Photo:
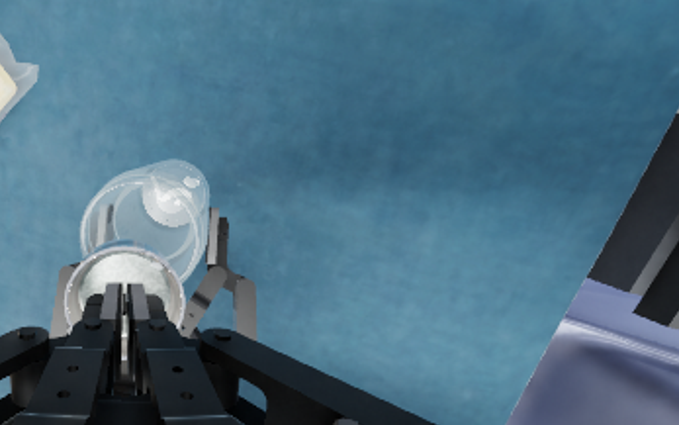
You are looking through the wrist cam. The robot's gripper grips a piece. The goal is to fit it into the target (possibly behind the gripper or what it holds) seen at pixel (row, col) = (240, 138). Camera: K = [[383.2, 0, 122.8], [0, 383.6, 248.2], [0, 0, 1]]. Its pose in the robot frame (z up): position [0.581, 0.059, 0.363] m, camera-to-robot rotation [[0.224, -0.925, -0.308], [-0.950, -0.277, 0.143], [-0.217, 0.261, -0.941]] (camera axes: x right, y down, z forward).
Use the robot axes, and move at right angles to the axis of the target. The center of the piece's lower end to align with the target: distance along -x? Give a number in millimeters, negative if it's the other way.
-20

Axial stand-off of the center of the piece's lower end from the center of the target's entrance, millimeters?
Can't tell exactly from this far: about 12 to 32 mm. A closer look would settle it.

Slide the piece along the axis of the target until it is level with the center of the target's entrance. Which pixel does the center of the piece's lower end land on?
[131, 277]

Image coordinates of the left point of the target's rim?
[85, 237]

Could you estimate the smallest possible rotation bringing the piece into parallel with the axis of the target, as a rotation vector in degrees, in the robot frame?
[-12, -4, 0]

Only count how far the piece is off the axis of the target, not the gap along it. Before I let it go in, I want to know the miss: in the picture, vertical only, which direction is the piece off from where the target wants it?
Down

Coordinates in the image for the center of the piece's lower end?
[124, 287]

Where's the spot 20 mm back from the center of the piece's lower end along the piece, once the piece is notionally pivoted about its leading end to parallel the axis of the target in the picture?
[114, 304]

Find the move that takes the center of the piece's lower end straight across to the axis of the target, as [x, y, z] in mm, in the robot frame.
[19.7, 1.1, 0.0]

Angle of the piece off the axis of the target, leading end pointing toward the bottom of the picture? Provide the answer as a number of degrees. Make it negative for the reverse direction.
1

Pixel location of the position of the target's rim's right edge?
[193, 243]

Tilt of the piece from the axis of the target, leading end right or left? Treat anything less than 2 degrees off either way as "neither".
Left

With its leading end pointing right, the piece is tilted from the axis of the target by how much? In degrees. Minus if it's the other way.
-12
